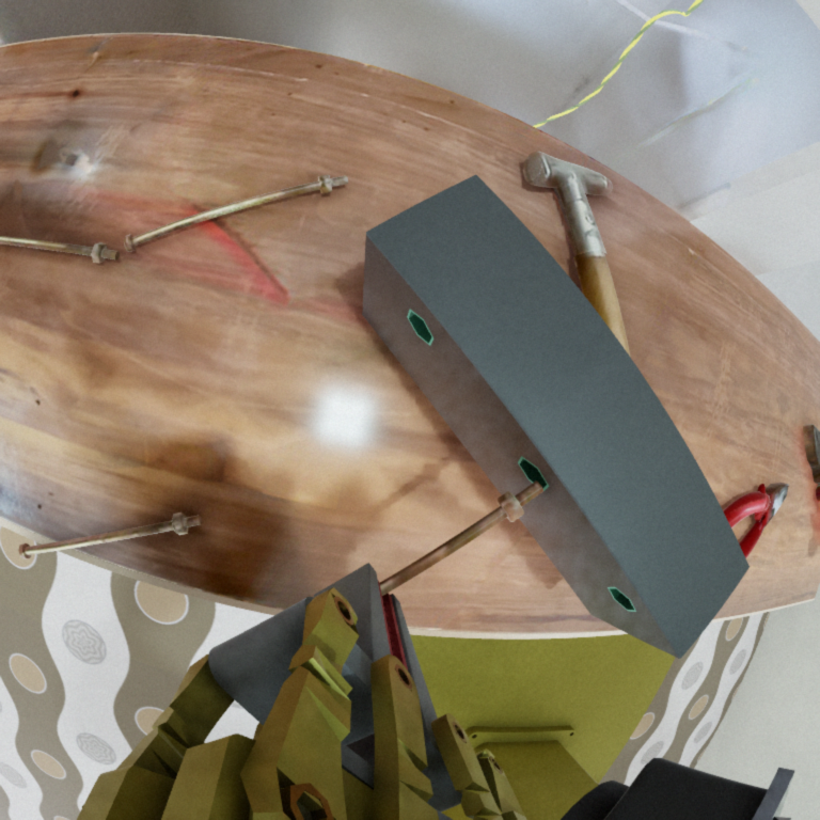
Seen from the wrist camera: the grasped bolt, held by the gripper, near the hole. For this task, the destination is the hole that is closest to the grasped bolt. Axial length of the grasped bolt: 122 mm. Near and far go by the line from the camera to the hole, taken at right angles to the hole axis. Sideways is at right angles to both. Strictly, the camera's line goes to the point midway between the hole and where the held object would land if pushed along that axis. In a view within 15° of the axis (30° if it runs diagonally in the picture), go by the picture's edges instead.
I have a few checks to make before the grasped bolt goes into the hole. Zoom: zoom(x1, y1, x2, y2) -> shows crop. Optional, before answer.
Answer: zoom(430, 390, 610, 570)
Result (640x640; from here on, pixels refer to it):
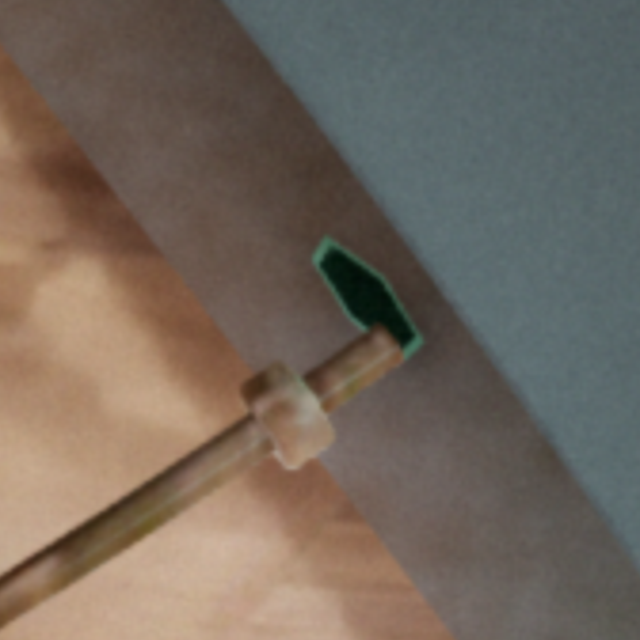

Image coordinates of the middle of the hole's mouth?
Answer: x=366, y=299

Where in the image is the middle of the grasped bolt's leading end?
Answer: x=390, y=342

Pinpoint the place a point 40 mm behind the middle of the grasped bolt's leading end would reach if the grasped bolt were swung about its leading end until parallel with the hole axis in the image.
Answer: x=68, y=616

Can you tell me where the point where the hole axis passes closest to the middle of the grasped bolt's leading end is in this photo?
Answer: x=353, y=310

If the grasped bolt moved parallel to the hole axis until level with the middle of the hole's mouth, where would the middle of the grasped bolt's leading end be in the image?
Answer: x=403, y=330

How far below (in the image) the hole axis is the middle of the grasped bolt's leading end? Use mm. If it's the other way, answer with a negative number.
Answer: 4.7

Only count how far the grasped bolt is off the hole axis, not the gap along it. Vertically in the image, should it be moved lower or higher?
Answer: Higher

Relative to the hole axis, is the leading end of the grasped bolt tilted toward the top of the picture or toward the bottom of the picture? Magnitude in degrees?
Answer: Down, 6°

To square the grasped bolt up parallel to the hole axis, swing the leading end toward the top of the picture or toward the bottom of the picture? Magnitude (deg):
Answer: Up, 6°

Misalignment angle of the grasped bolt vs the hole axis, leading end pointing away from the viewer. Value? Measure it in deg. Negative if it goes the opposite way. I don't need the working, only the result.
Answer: -6

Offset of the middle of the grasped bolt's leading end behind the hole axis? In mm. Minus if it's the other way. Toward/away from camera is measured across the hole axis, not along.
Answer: -2.3
